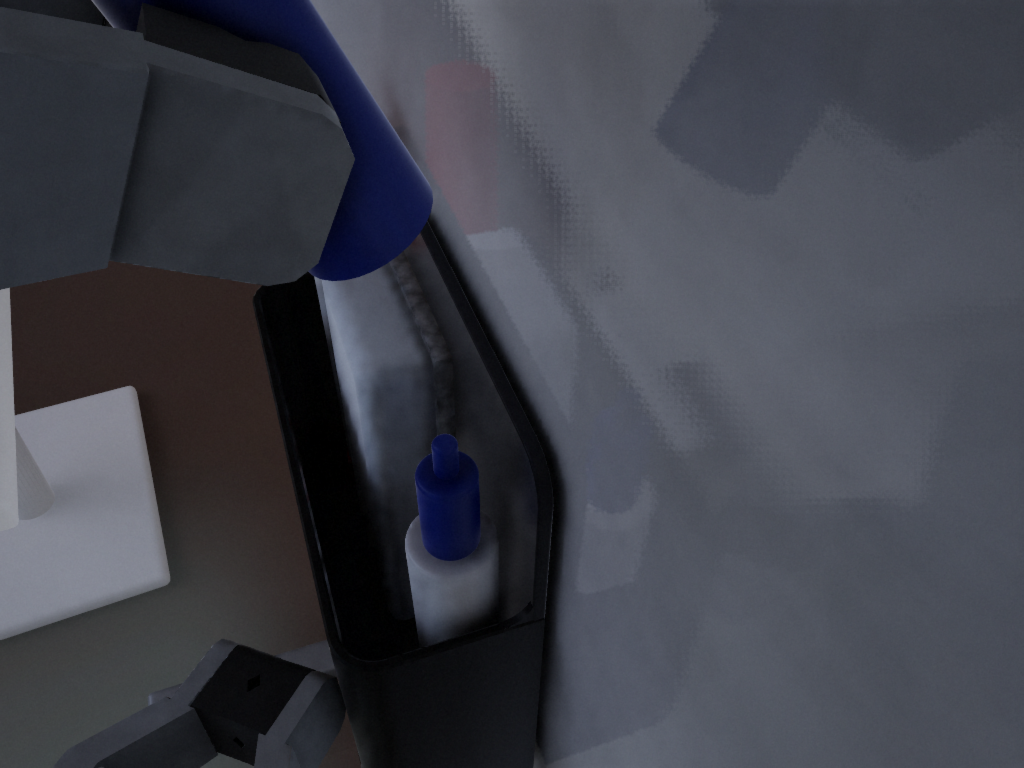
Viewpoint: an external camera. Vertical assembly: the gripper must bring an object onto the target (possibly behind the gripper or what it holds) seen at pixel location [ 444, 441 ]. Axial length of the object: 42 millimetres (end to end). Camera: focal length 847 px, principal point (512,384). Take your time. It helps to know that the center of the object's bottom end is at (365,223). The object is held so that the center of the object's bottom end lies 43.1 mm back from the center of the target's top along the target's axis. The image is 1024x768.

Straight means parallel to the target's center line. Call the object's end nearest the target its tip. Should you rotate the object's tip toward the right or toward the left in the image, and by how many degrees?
Toward the left, 24°
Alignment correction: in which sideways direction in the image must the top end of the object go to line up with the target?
Right
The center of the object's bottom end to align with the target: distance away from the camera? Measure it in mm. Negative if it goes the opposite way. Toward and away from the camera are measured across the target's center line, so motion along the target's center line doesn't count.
+0.1
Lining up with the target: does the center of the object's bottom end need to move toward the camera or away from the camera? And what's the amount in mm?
0.1 mm away
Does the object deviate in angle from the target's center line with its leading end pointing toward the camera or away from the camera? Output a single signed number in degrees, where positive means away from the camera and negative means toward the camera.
+5
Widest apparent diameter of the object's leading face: 150 px
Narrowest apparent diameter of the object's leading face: 85 px
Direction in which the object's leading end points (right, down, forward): [0.37, 0.56, 0.74]
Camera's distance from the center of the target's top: 13.9 cm
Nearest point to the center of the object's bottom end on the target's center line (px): (431,218)
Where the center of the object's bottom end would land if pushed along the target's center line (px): (392,446)
